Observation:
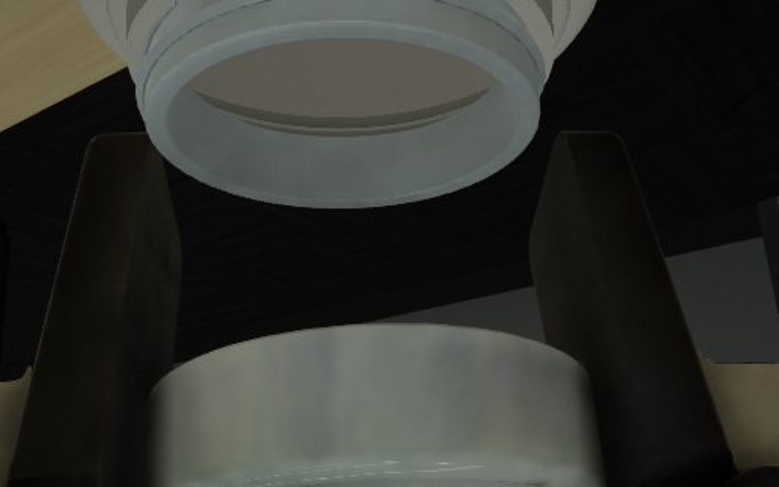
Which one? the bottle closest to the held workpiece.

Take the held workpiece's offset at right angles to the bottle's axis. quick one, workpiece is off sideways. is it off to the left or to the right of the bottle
to the right
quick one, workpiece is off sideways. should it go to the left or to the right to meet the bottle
to the left
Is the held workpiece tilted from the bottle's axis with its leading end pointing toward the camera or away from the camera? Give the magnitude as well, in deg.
away, 9°
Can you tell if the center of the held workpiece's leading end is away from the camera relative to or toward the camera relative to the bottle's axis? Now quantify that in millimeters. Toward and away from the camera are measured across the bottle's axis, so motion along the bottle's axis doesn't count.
away, 12 mm
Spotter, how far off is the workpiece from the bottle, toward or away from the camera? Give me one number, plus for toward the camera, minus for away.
-12 mm
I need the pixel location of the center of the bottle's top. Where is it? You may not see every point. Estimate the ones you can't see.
x=344, y=136
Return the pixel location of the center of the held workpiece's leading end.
x=371, y=406
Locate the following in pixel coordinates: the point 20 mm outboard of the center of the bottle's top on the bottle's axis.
x=349, y=362
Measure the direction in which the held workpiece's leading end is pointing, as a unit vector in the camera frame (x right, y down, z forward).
[-0.05, -0.88, 0.48]
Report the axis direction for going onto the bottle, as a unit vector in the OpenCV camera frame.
[-0.04, -0.94, 0.34]
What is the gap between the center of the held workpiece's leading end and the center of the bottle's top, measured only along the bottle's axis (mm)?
22 mm
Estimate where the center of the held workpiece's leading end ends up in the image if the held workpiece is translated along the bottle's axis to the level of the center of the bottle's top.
x=364, y=191
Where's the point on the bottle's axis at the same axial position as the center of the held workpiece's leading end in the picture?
x=350, y=383
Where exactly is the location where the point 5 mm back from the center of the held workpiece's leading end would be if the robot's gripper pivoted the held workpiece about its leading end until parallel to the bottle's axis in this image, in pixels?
x=372, y=461
